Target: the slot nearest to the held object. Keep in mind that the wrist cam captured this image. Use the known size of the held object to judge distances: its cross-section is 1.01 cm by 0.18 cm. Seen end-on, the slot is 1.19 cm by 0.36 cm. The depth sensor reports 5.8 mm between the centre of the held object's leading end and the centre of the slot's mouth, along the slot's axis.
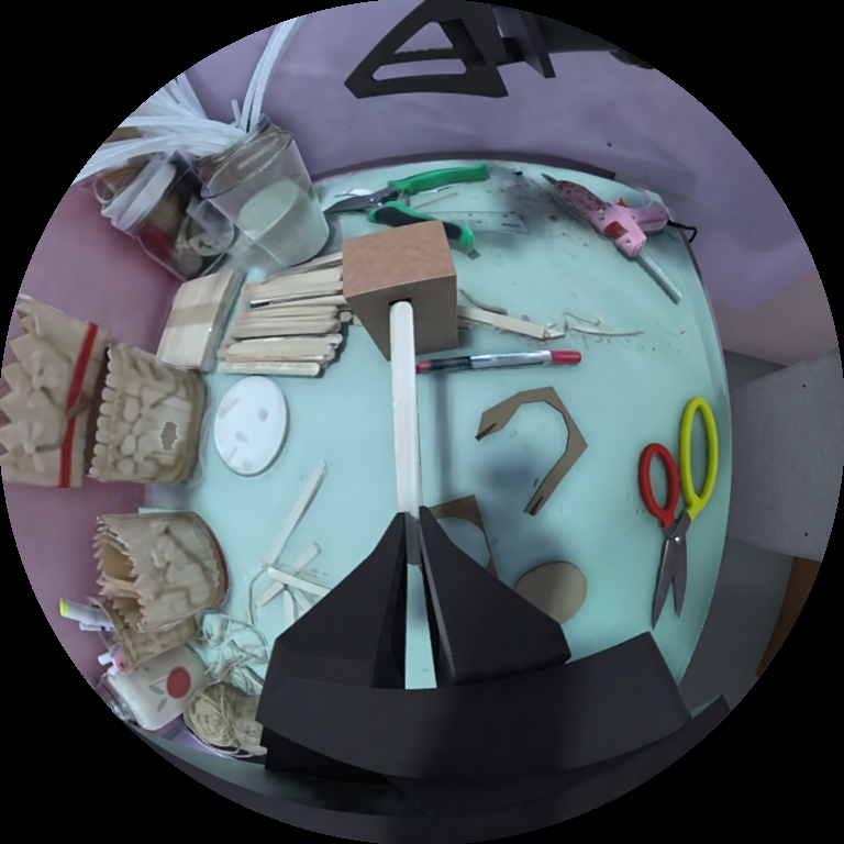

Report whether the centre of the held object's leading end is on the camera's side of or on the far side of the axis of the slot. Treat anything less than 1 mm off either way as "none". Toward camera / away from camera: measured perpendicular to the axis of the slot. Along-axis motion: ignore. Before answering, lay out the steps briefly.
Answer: Leading end at [400, 302], slot at [399, 301]
Gap along the axis ≈ 5.8 mm
Pushed straight in, it lands at [399, 292]
Its miss has a component of 9.0 px towards the camera
Scale that way ≈ 1.16 px/mm
Offset = 9.0 / 1.16 = 7.8 mm
=> Camera's side
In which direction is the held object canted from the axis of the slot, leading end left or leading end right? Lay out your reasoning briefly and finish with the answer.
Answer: Leading end at [400, 302]
50 mm back along its center line: [405, 411]
If it were straight, that would be at [416, 409]
The difference has a component of 11.7 px left
At about 2.51 px/mm, that's 11.7 / 2.51 = 4.7 mm
Its tail end leans asin(4.7 / 50) = 5° that way, so its leading end points right
=> Right
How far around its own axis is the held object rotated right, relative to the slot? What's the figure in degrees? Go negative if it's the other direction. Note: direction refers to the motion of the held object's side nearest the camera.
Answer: -6
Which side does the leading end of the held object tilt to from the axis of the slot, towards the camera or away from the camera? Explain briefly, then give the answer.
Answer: Leading end at [400, 302]
50 mm back along its center line: [405, 411]
If it were straight, that would be at [416, 409]
The difference has a component of 0.9 px away from the camera
At about 0.51 px/mm, that's 0.9 / 0.51 = 1.8 mm
Its tail end leans asin(1.8 / 50) = 2° that way, so its leading end points towards the camera
=> Towards
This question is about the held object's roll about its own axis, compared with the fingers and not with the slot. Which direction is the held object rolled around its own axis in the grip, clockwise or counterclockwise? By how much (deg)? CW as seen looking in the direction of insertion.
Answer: 14 deg counterclockwise
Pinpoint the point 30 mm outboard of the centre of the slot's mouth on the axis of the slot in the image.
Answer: [407, 357]
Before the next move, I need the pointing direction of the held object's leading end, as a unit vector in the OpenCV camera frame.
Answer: [-0.06, -0.99, 0.13]
